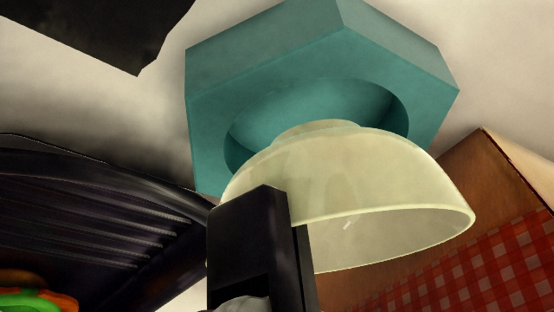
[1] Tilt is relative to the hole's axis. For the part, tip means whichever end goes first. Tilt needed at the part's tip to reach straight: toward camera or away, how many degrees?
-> Away, 14°
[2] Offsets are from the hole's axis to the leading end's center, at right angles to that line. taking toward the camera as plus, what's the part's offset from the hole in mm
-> +22.8 mm
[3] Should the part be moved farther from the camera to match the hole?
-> Yes
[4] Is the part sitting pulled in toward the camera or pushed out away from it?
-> Pulled in toward the camera, 22.8 mm.
